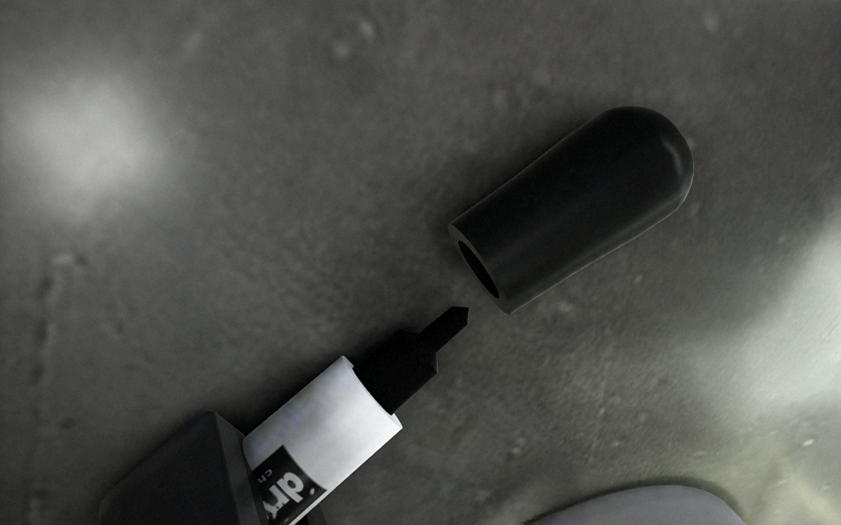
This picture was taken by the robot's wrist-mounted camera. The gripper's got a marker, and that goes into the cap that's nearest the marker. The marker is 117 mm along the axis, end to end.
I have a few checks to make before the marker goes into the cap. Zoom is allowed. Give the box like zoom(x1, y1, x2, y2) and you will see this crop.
zoom(310, 190, 580, 460)
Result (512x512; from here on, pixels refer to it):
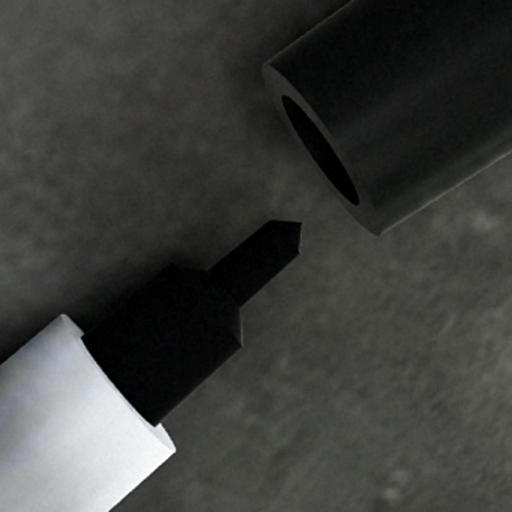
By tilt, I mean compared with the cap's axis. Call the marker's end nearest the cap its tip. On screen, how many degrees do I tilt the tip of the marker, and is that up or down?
6°, down
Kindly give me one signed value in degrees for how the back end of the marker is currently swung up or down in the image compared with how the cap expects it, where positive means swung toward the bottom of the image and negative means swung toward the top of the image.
+6°
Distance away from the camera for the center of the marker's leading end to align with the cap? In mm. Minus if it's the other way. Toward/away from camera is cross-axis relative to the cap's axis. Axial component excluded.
-10
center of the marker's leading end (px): x=301, y=222
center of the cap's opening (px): x=319, y=149
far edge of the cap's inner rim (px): x=312, y=156
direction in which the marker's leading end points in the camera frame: [0.76, -0.64, 0.12]
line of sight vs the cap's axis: 81 degrees
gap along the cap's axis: 3 mm
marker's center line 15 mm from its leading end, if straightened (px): x=160, y=319
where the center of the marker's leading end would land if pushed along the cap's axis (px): x=333, y=200
